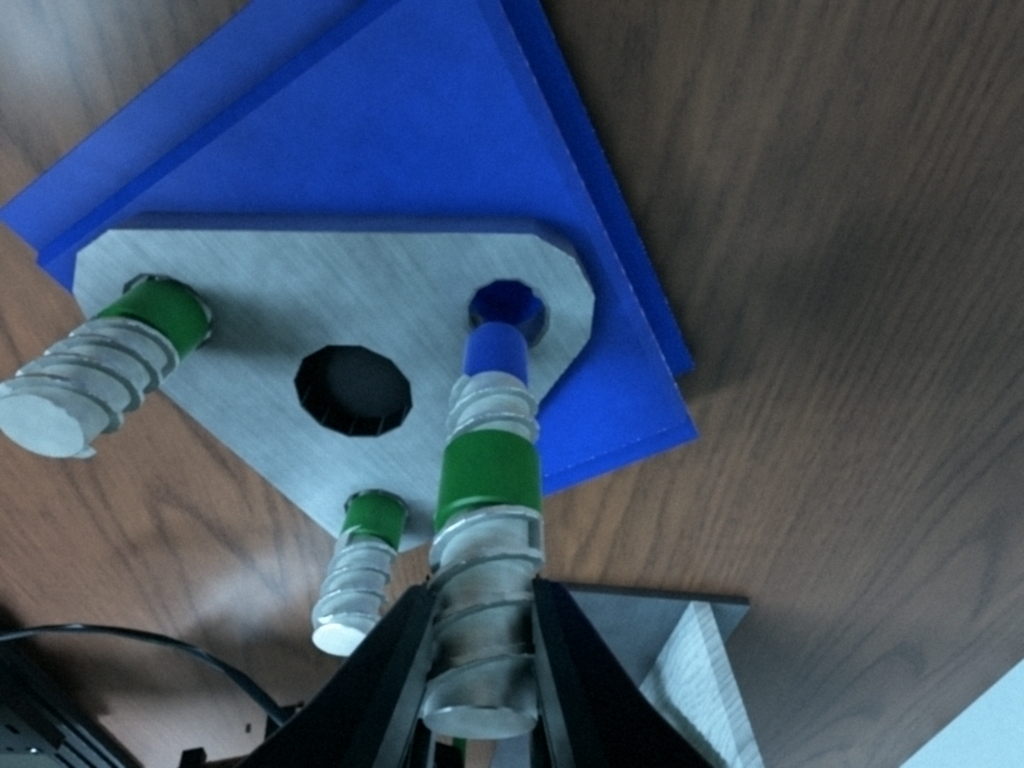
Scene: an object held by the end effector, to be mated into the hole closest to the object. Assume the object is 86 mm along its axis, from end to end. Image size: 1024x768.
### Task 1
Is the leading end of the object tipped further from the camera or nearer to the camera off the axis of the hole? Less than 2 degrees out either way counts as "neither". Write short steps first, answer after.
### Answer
If it were straight, the object would be seen about 31° from end-on
It's seen about 39° from end-on
Its rear end leans 39 - 31 = 8° further from the camera, so its leading end points nearer to the camera
So: Nearer
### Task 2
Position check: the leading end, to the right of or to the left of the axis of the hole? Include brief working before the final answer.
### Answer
Leading end at (496, 341), hole at (506, 318)
Gap along the axis ≈ 7.7 mm
Pushed straight in, it lands at (497, 326)
Its miss has a component of 9.2 px to the left
Scale that way ≈ 3.71 px/mm
Offset = 9.2 / 3.71 = 2.5 mm
So: Left
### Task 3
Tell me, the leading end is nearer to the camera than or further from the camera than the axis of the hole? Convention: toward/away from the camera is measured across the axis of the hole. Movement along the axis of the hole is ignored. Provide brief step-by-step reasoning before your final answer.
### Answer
Leading end at (496, 341), hole at (506, 318)
Gap along the axis ≈ 7.7 mm
Pushed straight in, it lands at (497, 326)
Its miss has a component of 8.9 px further from the camera
Scale that way ≈ 3.27 px/mm
Offset = 8.9 / 3.27 = 2.7 mm
So: Further
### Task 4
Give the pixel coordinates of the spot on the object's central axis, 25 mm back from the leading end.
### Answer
(493, 411)
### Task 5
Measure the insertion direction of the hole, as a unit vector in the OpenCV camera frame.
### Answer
[0.00, -0.58, 0.81]
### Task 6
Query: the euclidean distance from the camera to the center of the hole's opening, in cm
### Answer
14.1 cm
